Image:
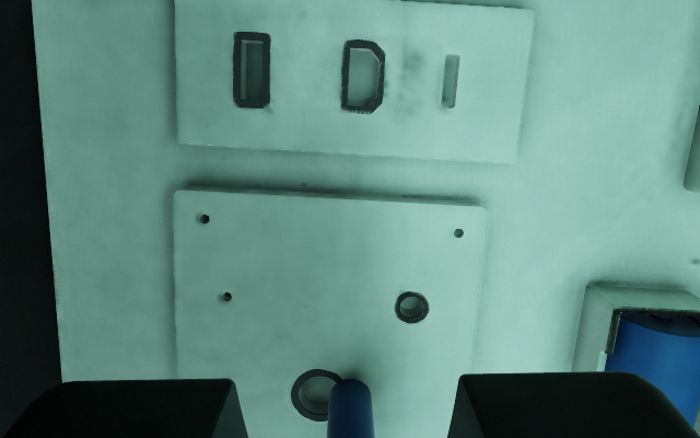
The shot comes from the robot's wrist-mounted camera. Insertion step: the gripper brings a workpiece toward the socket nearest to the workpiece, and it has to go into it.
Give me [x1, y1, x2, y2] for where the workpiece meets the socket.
[270, 268, 440, 438]
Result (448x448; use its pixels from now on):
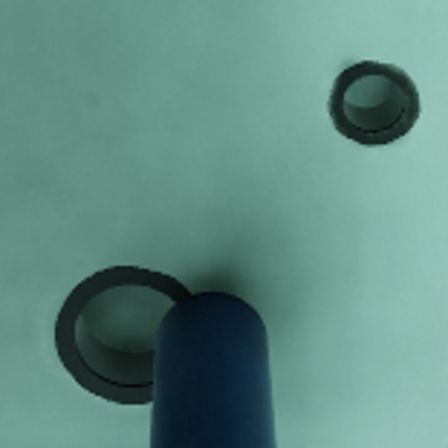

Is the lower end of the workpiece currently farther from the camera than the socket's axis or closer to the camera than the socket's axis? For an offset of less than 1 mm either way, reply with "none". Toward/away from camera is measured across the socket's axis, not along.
closer

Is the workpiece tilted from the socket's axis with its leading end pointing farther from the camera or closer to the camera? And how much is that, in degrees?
1 degree farther

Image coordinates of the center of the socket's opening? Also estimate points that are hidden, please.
[131, 336]

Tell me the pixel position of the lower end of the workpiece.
[211, 340]

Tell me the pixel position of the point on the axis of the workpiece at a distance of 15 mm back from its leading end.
[212, 404]

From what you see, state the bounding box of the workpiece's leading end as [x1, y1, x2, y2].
[156, 289, 267, 390]

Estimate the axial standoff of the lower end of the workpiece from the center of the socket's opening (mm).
2.9

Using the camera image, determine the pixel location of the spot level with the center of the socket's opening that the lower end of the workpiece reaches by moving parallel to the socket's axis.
[211, 329]
